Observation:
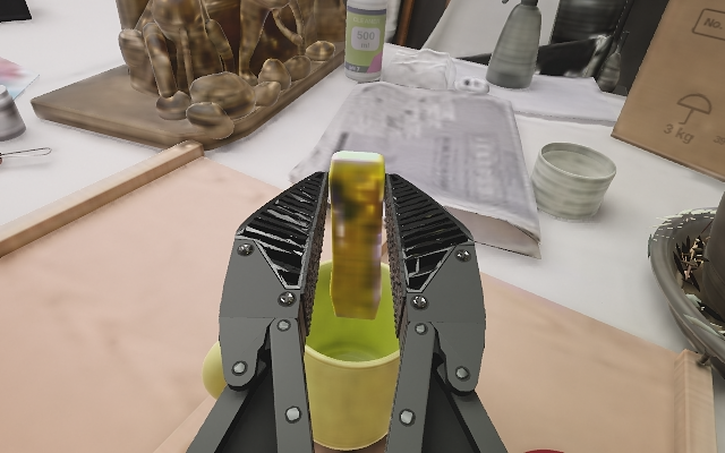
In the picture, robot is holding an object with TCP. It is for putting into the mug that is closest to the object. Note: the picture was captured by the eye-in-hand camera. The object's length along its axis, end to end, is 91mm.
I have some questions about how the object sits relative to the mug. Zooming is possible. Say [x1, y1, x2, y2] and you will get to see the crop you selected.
[190, 153, 490, 453]
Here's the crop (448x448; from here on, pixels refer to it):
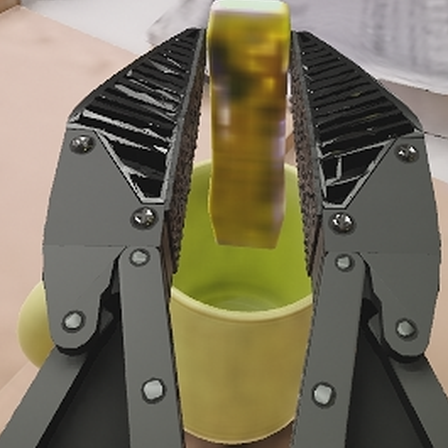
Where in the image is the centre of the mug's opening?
(245, 225)
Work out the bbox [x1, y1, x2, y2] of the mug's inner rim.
[146, 159, 343, 310]
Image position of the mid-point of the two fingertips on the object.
(248, 37)
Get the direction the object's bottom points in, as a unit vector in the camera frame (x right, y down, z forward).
[-0.01, 0.82, 0.57]
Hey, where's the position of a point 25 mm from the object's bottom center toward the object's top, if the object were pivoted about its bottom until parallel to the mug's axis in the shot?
(251, 191)
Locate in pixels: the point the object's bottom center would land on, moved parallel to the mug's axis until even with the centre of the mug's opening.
(246, 244)
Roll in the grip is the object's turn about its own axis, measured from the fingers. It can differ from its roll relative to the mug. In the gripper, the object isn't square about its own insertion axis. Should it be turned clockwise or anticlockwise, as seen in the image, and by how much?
anticlockwise, 6°
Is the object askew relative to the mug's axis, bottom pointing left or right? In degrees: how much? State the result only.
3° right
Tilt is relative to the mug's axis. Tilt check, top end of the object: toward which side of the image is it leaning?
Left
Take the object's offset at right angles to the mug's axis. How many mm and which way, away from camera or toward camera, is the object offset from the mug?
9 mm toward the camera.
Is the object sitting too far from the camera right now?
No
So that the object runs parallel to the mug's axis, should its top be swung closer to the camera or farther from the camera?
closer
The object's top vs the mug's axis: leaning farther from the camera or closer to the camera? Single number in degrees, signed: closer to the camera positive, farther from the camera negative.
-4
